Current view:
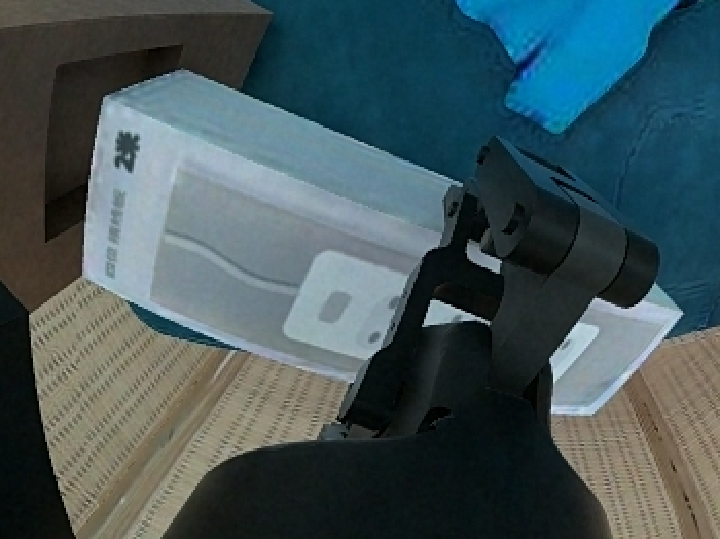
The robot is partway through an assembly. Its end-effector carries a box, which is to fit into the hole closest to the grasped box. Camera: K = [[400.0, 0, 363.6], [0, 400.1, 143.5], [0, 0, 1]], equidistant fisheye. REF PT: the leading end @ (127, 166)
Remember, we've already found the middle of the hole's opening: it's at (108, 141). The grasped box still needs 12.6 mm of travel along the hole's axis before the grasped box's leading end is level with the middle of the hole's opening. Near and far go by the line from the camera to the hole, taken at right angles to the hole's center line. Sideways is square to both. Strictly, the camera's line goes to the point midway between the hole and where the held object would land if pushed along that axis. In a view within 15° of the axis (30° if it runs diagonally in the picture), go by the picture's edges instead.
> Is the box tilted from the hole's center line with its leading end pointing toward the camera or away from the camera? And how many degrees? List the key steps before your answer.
If it were straight, the box would be seen about 61° from end-on
It's seen about 68° from end-on
Its rear end leans 68 - 61 = 7° away from the camera, so its leading end points toward the camera
So: Toward, 7 degrees
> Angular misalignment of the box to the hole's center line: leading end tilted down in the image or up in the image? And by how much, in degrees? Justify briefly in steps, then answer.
Leading end at (127, 166)
50 mm back along its center line: (234, 214)
If it were straight, that would be at (218, 237)
The difference has a component of 27.9 px up in the image
At about 2.51 px/mm, that's 27.9 / 2.51 = 11.1 mm
Its rear end leans asin(11.1 / 50) = 13° that way, so its leading end points down in the image
So: Down, 13 degrees
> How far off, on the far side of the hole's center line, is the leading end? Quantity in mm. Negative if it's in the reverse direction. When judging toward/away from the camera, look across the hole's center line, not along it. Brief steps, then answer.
Leading end at (127, 166), hole at (108, 141)
Gap along the axis ≈ 12.6 mm
Pushed straight in, it lands at (109, 150)
Its miss has a component of 5.7 px away from the camera
Scale that way ≈ 1.25 px/mm
Offset = 5.7 / 1.25 = 4.6 mm
So: +4.6
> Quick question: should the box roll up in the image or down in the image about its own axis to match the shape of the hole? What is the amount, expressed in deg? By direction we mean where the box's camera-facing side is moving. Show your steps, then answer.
Across its leading end, its midline runs from (117, 238) to (147, 78)
Matched to the hole, that would run from (121, 234) to (142, 80)
So it's rolled about 6° up in the image
So: Down, 6 degrees
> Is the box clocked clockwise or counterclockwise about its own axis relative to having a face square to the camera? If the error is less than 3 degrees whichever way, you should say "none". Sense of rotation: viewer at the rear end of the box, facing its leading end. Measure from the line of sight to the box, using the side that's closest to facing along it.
Counterclockwise
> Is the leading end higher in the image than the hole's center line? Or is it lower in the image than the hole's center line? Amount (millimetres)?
Lower, 2.7 mm
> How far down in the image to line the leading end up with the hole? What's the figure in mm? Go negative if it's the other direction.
-2.7
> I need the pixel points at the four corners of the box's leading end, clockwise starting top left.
(101, 94), (181, 67), (146, 208), (81, 277)
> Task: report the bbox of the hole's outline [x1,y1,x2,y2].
[44, 44, 184, 243]
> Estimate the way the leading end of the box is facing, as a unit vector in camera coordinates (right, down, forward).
[-0.91, -0.38, -0.14]
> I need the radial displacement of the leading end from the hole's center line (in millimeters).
5.3 mm
